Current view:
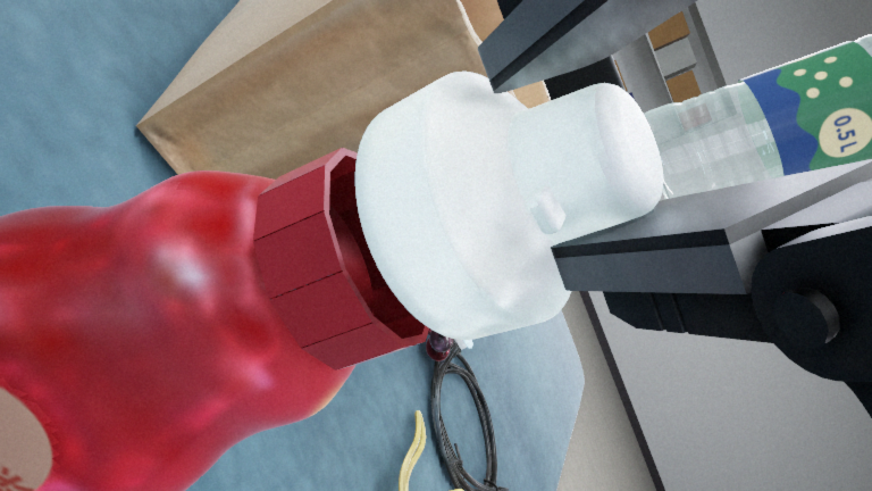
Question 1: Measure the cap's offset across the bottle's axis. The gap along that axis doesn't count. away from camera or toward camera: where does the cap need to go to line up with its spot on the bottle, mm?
toward camera, 4 mm
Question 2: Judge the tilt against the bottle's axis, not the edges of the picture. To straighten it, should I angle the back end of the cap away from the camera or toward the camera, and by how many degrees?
Away from the camera, 16 degrees
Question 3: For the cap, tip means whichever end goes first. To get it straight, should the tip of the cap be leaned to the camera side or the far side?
Lean it 16° to the camera side.
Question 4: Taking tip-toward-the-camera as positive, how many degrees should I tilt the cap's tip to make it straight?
16 degrees
